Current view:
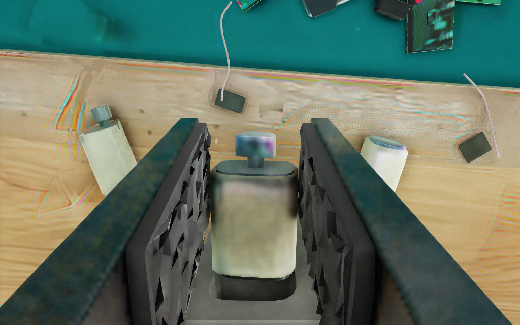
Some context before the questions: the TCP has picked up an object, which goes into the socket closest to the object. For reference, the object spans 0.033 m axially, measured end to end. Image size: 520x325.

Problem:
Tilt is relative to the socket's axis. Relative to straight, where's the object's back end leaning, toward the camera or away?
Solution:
It's leaning away from the camera.

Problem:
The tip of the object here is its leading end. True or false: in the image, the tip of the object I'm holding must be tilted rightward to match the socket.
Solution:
True

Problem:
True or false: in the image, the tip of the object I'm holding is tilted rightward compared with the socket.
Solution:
False

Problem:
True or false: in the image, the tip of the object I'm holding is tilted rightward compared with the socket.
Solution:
False
